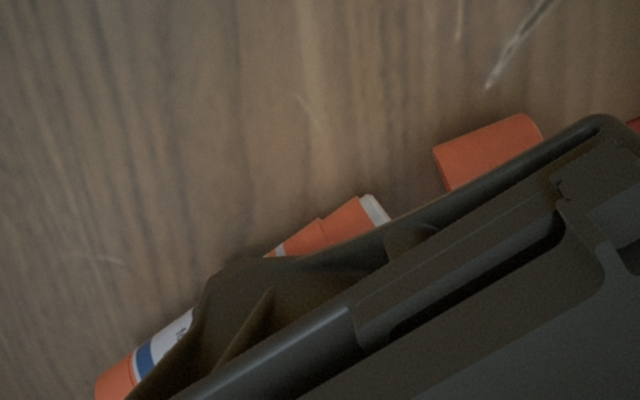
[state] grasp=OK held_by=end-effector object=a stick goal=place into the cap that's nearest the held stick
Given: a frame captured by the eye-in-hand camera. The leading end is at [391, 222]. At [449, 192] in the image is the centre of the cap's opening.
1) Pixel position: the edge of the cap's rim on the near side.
[451, 191]
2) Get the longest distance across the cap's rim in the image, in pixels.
86 px
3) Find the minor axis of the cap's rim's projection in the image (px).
4 px
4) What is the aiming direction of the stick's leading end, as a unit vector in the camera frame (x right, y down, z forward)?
[0.81, -0.58, -0.11]
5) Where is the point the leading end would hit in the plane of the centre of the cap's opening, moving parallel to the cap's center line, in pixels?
[452, 198]
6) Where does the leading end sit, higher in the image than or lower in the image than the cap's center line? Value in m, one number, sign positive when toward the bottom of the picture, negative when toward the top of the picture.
0.0020
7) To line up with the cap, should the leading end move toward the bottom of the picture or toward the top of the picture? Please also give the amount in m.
up, 0.0020 m
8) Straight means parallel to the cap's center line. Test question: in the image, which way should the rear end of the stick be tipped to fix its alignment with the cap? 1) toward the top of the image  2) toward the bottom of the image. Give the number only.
1
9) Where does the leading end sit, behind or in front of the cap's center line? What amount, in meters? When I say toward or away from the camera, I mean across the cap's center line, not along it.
Hard to tell from this view: probably between 0.0090 m in front and 0.0170 m behind. I'd look again from closer, or from another side.
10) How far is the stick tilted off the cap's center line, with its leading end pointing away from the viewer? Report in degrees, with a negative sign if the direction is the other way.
1
